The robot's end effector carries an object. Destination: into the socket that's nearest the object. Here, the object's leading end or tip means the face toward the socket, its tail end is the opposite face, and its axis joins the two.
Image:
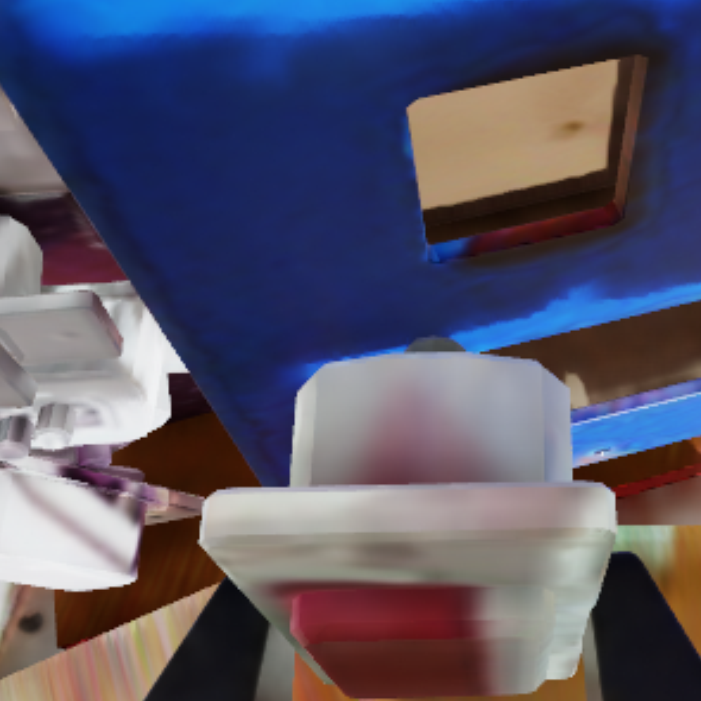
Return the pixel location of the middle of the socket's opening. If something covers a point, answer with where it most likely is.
[527, 169]
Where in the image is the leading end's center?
[439, 375]
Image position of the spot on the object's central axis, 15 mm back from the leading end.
[437, 571]
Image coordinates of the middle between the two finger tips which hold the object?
[463, 581]
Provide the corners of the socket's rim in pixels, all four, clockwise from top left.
[404, 102], [649, 51], [620, 220], [428, 264]
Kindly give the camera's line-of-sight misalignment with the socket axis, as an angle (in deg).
64
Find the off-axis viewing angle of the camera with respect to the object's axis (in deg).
71
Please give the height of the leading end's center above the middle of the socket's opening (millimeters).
17.6
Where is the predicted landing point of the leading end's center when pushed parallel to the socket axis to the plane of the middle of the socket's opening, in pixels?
[397, 184]
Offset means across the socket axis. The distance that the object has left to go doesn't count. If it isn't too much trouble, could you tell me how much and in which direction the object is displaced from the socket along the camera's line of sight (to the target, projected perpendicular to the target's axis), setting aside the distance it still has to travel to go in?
3.4 mm toward the camera
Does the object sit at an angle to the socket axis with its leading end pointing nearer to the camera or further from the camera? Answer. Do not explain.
Further
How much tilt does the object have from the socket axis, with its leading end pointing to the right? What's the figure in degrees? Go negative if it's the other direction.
13
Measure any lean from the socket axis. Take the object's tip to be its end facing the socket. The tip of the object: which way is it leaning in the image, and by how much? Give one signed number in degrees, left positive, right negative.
-13°
